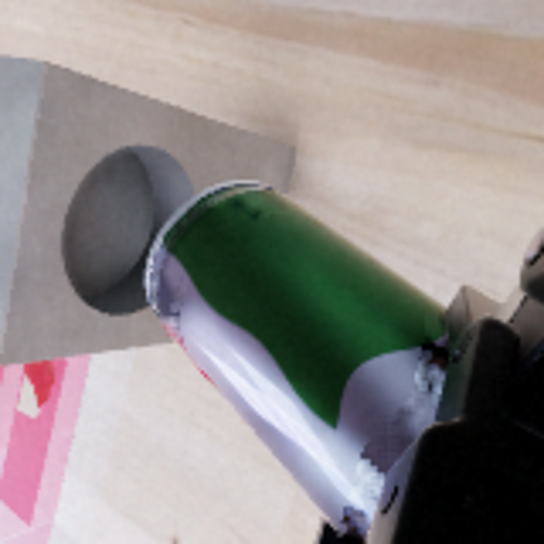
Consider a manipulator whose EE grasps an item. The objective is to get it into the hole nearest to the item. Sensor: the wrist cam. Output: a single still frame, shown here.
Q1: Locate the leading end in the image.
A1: (223, 259)
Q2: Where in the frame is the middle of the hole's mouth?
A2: (137, 232)
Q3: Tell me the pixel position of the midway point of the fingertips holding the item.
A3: (430, 418)
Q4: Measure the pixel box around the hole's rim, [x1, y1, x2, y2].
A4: [62, 145, 197, 315]
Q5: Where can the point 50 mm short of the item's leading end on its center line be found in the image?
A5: (331, 357)
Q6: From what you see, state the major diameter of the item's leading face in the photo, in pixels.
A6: 172 px
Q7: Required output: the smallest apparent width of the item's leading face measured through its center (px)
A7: 121 px
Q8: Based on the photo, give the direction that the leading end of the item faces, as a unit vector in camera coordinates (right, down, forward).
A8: [-0.61, -0.50, 0.61]
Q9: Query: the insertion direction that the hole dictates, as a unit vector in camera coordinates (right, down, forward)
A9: [-0.83, -0.26, 0.50]
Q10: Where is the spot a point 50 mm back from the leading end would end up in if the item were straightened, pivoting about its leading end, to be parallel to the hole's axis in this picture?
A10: (373, 307)
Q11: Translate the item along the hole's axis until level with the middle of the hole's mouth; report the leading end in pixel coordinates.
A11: (138, 231)
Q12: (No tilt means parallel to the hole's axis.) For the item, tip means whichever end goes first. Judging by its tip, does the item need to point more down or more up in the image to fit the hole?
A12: down
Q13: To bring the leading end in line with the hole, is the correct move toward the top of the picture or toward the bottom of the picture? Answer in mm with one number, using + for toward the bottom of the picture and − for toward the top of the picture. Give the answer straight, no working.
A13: +0.4
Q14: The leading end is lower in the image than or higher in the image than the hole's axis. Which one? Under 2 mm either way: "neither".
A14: neither
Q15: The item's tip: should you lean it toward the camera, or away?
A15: toward
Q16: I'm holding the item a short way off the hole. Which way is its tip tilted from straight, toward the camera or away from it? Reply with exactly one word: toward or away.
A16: away
